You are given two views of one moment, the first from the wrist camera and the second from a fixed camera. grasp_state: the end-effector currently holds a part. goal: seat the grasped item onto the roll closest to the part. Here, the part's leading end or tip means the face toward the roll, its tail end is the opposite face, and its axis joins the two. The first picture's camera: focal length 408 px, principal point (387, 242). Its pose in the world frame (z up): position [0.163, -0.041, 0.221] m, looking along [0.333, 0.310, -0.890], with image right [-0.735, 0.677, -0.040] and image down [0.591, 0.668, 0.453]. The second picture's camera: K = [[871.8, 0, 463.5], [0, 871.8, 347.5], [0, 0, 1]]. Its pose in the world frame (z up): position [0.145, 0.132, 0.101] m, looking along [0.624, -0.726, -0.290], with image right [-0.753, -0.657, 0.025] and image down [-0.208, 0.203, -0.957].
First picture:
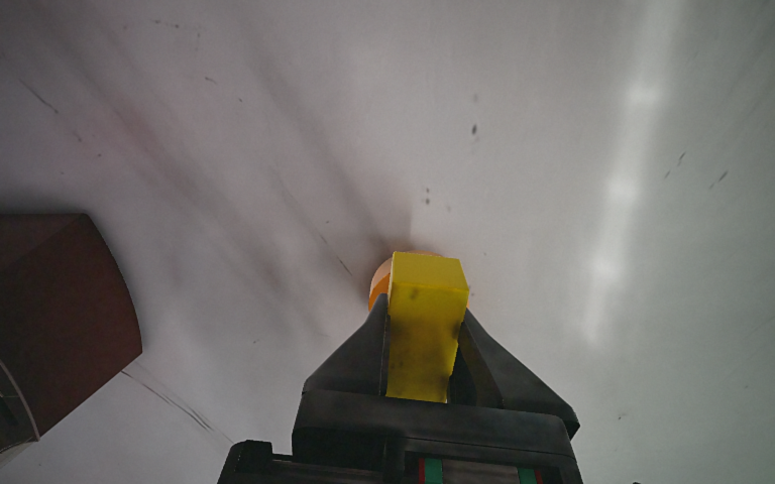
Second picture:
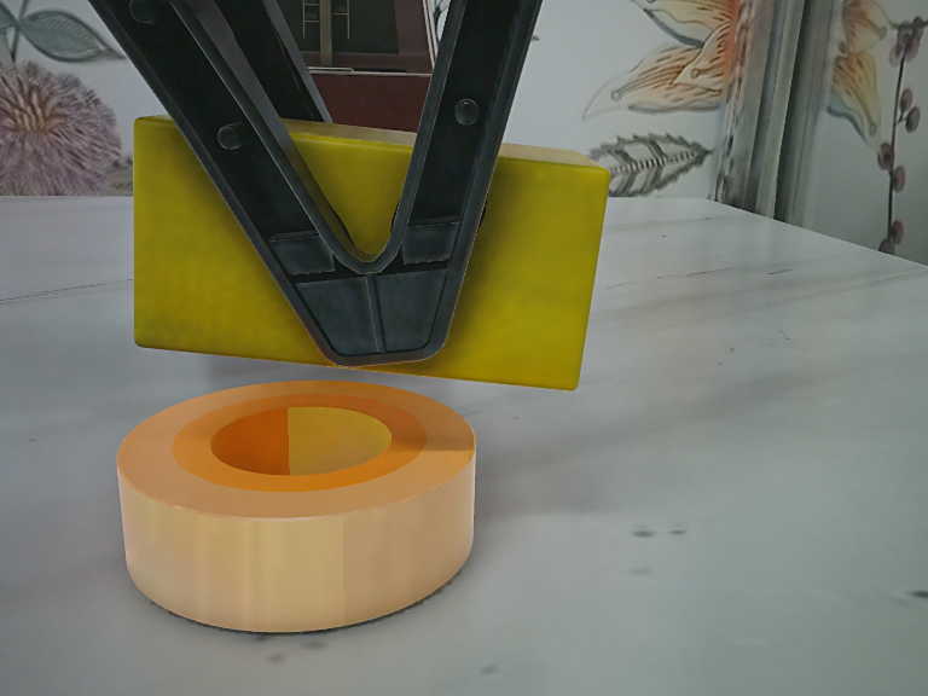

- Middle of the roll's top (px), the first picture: (418, 308)
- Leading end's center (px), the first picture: (417, 310)
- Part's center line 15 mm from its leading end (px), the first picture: (419, 328)
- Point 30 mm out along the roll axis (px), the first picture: (420, 349)
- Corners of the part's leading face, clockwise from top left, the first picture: (393, 250), (460, 258), (439, 363), (379, 356)
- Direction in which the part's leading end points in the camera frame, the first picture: [0.03, -0.38, 0.92]
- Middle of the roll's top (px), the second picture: (302, 436)
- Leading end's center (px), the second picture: (368, 339)
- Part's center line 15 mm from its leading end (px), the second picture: (376, 237)
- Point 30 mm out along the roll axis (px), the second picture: (296, 233)
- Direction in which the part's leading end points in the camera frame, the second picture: [-0.11, 0.95, 0.29]
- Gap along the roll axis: 14.5 mm
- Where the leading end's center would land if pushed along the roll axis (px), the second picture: (369, 432)
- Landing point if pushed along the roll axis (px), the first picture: (416, 292)

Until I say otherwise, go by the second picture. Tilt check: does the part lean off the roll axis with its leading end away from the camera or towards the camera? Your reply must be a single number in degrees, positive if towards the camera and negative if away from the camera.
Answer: -1

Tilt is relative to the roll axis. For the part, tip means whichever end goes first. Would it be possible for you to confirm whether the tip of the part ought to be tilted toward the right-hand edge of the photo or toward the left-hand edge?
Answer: It ought to be tilted toward the right-hand edge.

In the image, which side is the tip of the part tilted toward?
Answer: Left

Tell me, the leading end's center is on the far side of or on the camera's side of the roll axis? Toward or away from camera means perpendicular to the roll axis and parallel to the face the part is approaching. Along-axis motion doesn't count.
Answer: Far side

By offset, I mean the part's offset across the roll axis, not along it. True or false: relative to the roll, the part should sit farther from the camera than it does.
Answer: False

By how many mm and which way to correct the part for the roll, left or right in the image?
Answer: 9.8 mm left

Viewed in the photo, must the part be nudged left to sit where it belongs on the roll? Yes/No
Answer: Yes

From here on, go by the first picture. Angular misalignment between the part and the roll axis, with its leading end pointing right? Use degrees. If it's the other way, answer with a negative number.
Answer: -1

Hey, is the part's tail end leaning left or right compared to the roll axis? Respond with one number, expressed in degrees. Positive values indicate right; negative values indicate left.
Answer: 1
